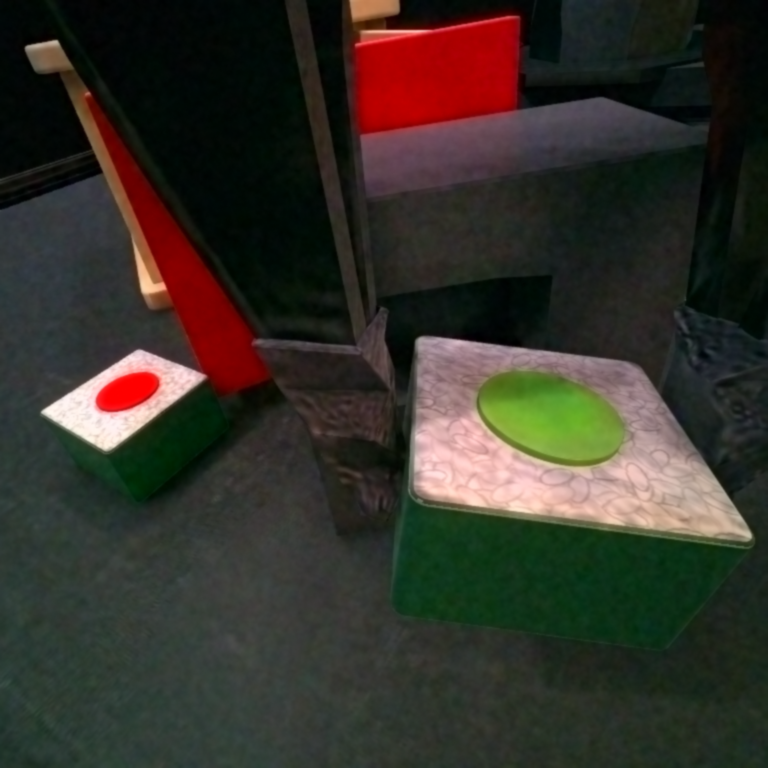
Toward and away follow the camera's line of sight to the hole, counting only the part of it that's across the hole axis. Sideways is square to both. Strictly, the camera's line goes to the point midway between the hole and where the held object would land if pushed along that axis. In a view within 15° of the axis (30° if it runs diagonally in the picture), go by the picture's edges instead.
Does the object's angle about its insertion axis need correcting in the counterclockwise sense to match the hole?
Yes.
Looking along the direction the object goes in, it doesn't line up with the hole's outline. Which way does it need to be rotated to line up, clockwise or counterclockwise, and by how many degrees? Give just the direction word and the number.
counterclockwise 13
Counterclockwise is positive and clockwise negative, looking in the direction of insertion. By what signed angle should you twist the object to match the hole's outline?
+13°
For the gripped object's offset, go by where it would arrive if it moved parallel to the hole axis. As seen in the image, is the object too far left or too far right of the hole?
Too far right
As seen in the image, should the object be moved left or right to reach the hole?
Left
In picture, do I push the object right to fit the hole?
No
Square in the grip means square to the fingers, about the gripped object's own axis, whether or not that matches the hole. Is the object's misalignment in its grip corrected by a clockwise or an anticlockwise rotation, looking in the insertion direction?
Anticlockwise
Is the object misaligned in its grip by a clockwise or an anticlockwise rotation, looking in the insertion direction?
Clockwise
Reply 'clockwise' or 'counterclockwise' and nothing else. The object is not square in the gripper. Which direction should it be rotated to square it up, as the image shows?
counterclockwise
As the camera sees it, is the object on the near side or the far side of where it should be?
the far side
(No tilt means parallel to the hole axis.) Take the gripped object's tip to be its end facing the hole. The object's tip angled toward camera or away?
away
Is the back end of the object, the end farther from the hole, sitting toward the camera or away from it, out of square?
Toward the camera
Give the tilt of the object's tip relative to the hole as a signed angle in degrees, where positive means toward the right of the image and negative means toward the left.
+8°
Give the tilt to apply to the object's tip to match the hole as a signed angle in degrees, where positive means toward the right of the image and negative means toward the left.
-8°
